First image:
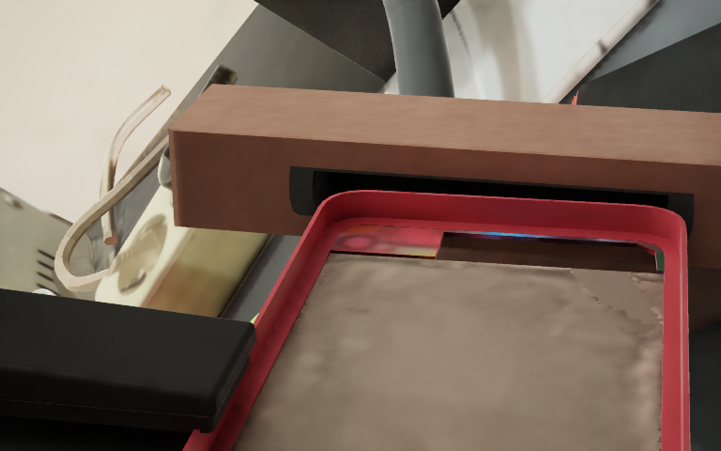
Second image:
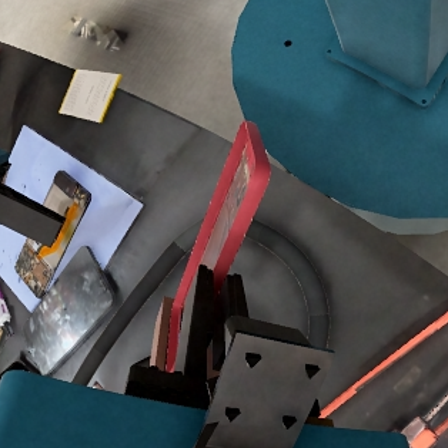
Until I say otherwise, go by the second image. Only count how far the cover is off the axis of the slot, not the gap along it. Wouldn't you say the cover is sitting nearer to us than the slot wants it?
No
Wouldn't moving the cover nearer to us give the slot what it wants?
Yes
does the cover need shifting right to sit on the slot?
yes
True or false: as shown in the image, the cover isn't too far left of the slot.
False
